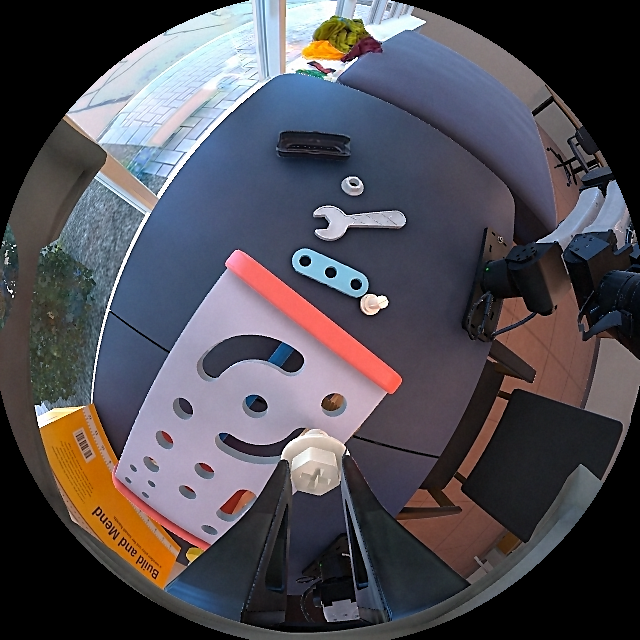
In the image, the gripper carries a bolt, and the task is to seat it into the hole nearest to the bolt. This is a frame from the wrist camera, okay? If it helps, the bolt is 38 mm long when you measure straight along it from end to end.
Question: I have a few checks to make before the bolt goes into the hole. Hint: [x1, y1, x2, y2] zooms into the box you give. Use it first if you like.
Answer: [240, 360, 390, 510]
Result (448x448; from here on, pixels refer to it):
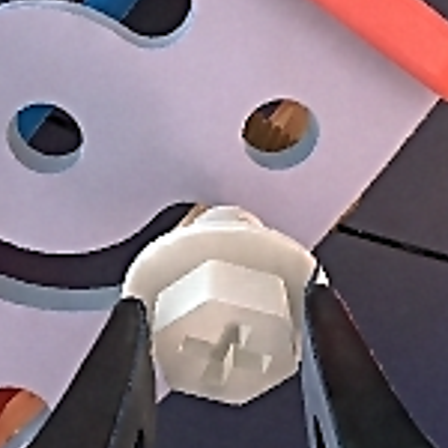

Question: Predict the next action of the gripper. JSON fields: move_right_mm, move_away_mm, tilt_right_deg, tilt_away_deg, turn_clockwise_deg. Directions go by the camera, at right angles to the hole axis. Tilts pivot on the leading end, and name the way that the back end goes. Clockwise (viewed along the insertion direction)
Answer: {"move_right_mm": 15.4, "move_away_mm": -13.3, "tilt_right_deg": 5, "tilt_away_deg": 1, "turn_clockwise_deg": 0}

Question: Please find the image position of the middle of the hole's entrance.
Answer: [280, 135]

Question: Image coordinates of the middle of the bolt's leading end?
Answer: [225, 231]

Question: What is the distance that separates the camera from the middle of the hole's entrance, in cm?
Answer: 13.7 cm

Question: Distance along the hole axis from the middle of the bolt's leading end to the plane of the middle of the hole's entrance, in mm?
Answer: 9.1 mm

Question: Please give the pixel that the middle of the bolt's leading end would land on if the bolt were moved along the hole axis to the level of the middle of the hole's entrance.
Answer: [222, 210]
